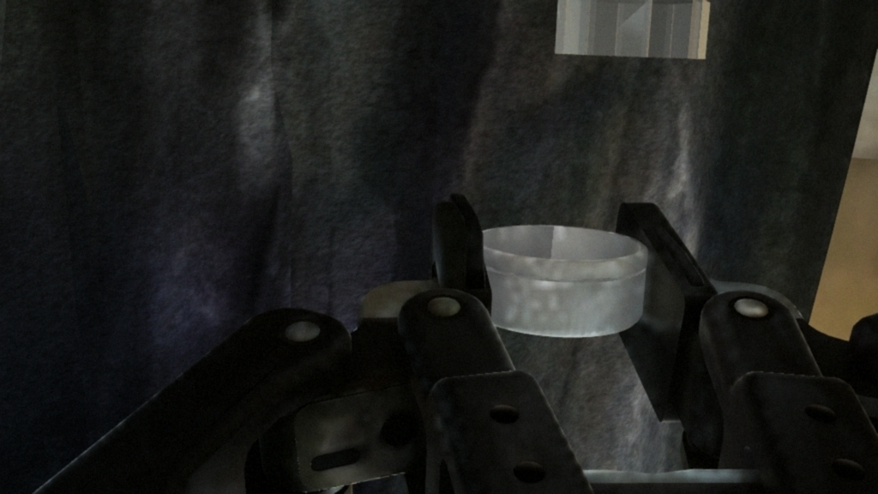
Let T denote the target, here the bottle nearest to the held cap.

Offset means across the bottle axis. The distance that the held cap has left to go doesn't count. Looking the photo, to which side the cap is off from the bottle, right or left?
Left
